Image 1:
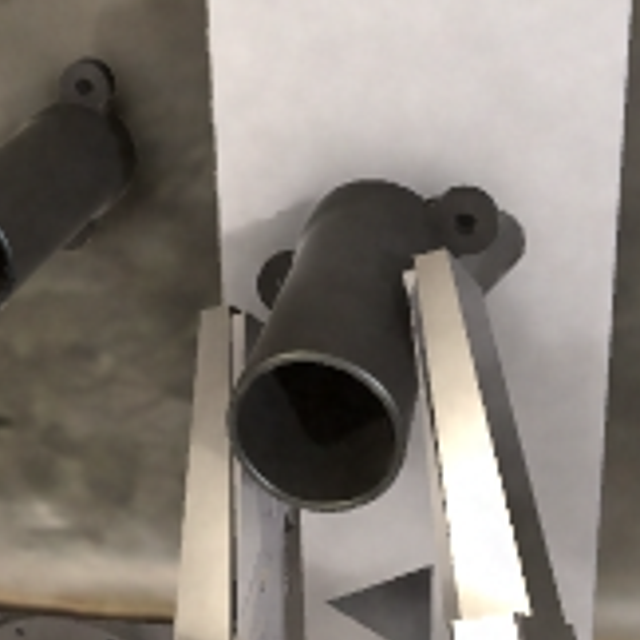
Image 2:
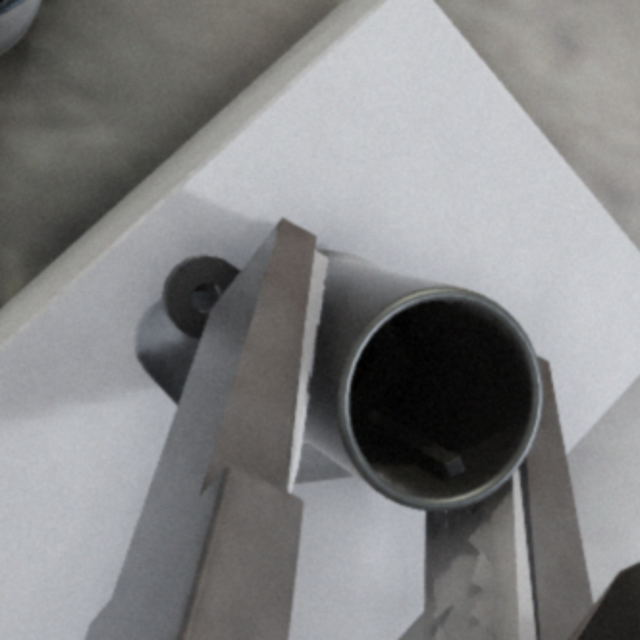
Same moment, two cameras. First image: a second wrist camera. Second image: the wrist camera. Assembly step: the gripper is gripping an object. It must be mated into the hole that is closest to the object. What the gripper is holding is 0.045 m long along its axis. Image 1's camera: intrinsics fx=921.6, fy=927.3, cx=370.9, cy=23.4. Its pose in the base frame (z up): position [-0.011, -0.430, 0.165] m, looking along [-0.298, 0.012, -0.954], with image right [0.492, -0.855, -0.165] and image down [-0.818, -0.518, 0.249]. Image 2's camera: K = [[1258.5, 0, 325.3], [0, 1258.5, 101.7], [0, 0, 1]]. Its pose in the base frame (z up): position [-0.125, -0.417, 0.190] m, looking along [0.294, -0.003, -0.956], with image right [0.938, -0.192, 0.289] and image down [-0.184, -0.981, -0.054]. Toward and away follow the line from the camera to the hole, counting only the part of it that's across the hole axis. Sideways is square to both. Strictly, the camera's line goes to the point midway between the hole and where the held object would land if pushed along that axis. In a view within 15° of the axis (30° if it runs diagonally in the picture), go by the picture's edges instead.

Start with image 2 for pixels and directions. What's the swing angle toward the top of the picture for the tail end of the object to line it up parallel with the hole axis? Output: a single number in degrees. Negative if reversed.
0

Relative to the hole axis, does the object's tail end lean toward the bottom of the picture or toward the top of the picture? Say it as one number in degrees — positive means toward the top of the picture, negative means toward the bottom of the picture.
0

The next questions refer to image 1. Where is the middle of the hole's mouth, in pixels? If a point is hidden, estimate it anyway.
(394, 275)

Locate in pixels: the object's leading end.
(376, 248)

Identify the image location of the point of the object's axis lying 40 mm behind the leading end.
(323, 408)

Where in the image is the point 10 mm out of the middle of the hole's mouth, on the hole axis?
(385, 309)

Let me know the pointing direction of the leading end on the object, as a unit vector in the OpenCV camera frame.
[0.17, -0.25, 0.95]

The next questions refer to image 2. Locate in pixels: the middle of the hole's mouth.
(298, 382)

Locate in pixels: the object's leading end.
(312, 340)

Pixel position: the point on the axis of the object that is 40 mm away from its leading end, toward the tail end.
(425, 390)

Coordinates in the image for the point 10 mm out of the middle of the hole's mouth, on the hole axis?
(320, 396)

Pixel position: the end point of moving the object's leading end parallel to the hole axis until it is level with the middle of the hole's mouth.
(311, 339)

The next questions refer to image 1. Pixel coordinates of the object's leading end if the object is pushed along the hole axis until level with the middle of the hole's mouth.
(377, 246)

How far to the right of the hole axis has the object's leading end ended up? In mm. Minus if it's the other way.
-4.1

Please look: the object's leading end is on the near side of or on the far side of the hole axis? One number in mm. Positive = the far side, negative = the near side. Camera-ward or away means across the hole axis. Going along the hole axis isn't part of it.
-4.0

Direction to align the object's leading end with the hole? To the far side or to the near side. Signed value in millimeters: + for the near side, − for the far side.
-4.0

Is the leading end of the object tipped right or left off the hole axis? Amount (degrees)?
0°
